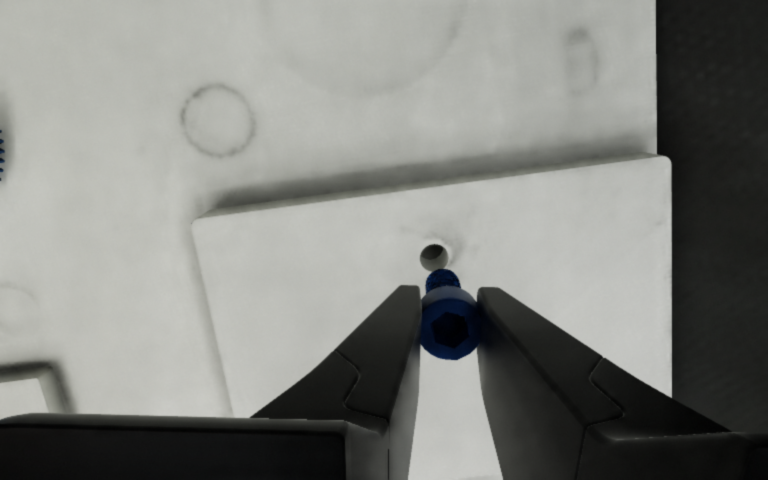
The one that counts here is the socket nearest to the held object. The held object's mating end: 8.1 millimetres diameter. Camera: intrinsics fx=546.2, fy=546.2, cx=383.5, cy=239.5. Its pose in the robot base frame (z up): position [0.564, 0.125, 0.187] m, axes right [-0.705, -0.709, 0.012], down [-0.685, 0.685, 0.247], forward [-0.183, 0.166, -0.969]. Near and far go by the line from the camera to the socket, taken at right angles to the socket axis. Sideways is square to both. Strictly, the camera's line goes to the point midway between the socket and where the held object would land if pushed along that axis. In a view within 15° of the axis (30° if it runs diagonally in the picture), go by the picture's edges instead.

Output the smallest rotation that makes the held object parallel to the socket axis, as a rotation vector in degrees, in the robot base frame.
[2, -3, 0]
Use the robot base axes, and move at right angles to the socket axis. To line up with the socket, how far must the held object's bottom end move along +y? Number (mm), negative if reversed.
2.4
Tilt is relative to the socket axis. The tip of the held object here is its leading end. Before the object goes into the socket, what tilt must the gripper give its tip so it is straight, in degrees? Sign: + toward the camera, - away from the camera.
+2°
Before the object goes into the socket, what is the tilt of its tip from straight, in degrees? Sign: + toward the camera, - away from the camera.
-2°
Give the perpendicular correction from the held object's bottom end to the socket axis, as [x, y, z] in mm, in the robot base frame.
[-6.0, 2.4, 0.0]
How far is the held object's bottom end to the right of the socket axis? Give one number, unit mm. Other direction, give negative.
-0.3
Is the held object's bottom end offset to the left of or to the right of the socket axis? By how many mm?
0.3 mm left
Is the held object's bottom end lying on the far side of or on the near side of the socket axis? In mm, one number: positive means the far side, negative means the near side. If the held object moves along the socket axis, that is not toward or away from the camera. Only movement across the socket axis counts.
-6.5
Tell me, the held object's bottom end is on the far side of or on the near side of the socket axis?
near side
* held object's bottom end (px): [442, 284]
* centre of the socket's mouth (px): [434, 258]
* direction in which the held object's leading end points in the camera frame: [0.05, -0.23, 0.97]
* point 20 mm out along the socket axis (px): [441, 277]
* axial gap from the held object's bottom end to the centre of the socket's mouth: 43.2 mm
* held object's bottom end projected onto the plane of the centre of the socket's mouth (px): [426, 239]
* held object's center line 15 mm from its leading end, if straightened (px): [450, 307]
